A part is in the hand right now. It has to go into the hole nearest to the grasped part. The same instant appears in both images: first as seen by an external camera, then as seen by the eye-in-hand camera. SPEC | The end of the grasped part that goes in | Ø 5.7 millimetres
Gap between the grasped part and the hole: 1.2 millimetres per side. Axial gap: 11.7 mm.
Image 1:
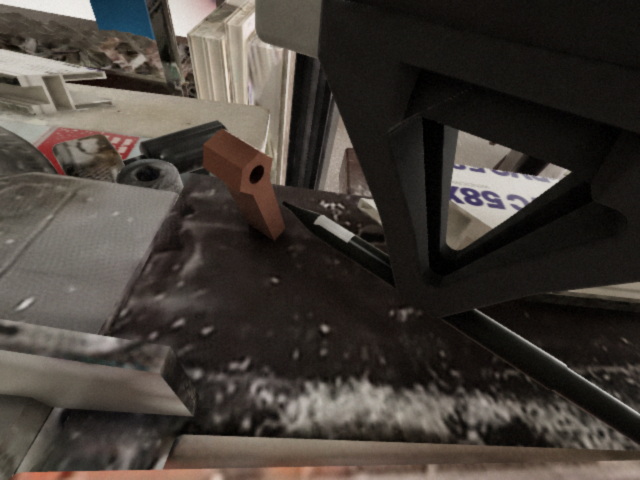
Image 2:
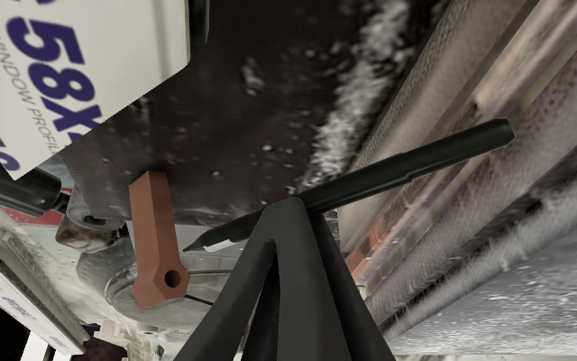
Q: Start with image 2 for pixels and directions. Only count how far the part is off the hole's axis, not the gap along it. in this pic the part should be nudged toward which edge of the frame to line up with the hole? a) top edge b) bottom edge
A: b
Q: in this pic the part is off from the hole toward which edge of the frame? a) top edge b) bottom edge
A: a
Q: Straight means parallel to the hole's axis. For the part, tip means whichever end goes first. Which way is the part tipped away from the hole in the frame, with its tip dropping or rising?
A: rising
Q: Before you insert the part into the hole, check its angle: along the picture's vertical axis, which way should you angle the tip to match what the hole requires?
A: Down
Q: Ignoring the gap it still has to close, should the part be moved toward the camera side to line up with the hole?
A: Yes
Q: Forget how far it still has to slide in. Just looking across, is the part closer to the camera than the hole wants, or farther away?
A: farther away
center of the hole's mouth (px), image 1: (256, 174)
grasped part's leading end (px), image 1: (283, 202)
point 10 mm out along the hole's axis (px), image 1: (276, 186)
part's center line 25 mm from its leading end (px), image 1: (332, 234)
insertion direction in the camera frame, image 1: [-0.80, -0.53, 0.29]
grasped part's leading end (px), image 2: (184, 250)
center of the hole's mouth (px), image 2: (172, 278)
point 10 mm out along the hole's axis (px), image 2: (185, 273)
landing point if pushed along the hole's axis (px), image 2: (170, 257)
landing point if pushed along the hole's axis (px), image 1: (262, 189)
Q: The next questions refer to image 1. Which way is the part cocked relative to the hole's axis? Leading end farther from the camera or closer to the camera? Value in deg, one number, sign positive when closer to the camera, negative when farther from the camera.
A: -4.0
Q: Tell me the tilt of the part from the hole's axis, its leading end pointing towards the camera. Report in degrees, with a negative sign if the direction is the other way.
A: -4.0
